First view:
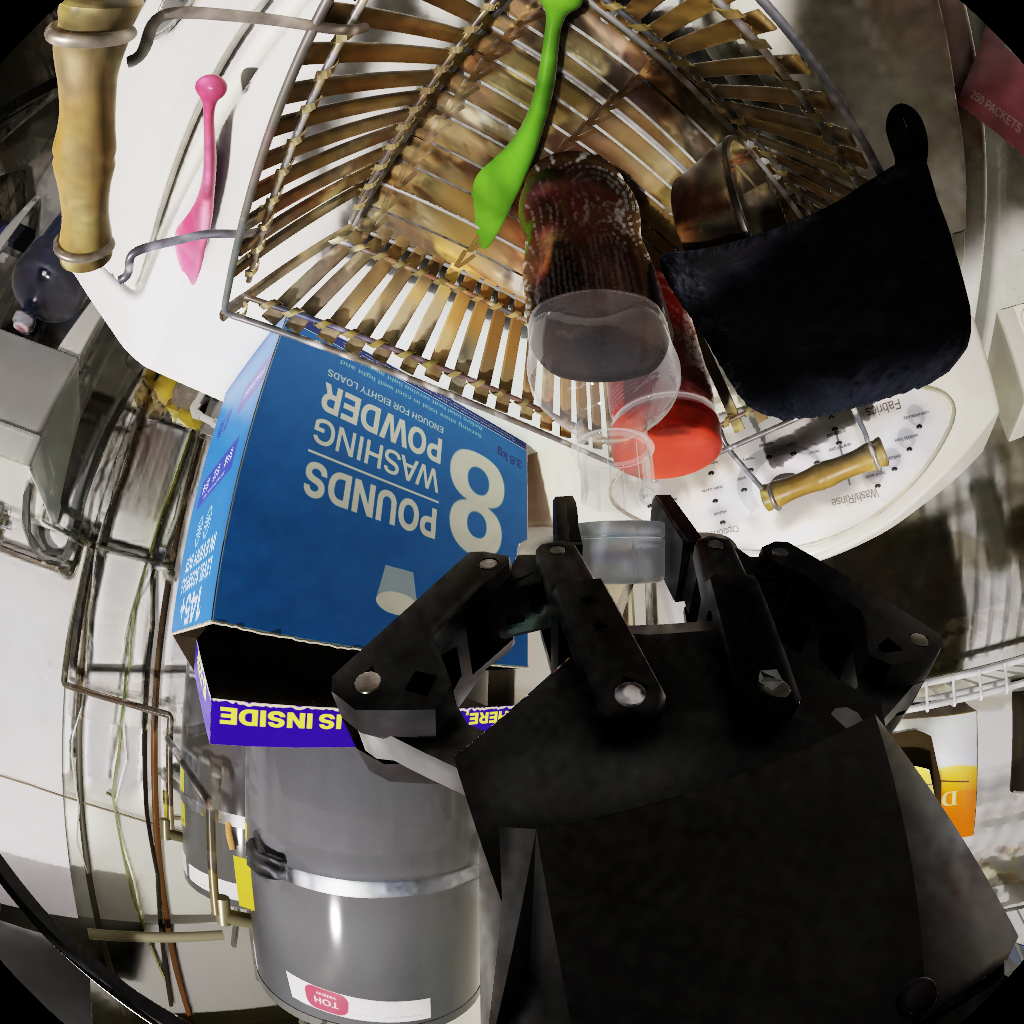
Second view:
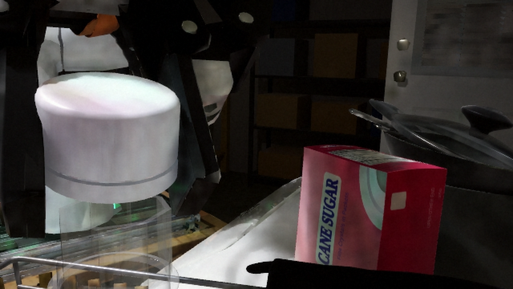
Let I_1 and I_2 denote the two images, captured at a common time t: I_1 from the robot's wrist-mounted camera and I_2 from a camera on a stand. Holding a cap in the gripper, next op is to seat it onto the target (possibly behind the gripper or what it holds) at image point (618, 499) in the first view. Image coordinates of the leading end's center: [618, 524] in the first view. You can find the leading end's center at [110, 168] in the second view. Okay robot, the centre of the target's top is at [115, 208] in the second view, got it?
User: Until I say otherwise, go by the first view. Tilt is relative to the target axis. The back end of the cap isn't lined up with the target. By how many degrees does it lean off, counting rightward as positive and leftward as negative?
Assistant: -2°
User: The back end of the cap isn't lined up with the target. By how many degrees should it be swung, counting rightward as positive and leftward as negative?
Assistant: +2°
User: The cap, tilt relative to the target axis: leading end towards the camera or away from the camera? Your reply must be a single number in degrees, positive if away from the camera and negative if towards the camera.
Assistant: -16
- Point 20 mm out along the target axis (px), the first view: [621, 554]
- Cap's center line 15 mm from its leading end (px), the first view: [619, 569]
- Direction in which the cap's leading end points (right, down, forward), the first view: [0.00, -0.99, 0.11]
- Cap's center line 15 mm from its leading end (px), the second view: [111, 110]
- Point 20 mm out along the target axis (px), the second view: [111, 126]
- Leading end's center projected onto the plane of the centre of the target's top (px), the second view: [112, 206]
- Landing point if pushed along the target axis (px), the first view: [617, 497]
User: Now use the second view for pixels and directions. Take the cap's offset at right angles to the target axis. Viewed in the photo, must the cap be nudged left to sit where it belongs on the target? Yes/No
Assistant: No
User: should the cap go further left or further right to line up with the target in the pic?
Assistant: further right
